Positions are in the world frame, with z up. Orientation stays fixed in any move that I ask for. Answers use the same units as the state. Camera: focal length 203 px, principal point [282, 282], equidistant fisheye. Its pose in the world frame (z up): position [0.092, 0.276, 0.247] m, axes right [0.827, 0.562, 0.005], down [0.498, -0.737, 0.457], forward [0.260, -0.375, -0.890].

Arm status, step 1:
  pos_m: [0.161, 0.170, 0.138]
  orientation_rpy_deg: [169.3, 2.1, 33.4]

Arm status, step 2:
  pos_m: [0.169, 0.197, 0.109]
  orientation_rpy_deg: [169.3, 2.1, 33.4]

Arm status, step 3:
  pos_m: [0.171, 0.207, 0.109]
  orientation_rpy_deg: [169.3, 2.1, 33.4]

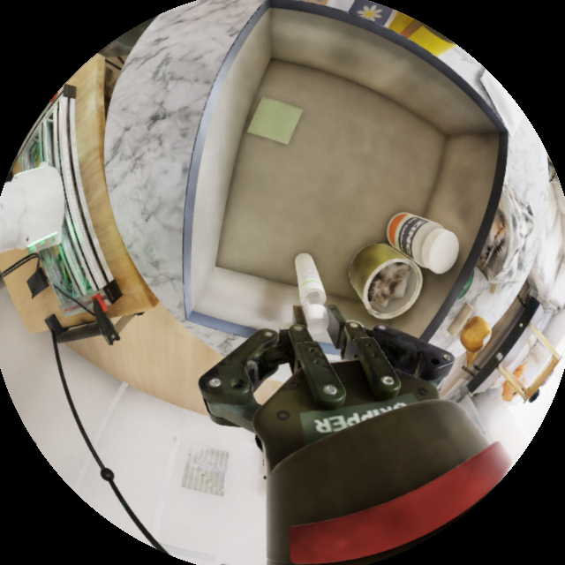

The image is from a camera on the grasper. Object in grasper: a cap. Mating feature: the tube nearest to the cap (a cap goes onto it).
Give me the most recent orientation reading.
[169.3, 2.1, 33.4]
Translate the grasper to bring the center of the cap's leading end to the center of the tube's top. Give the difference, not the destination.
[-0.001, 0.005, -0.015]
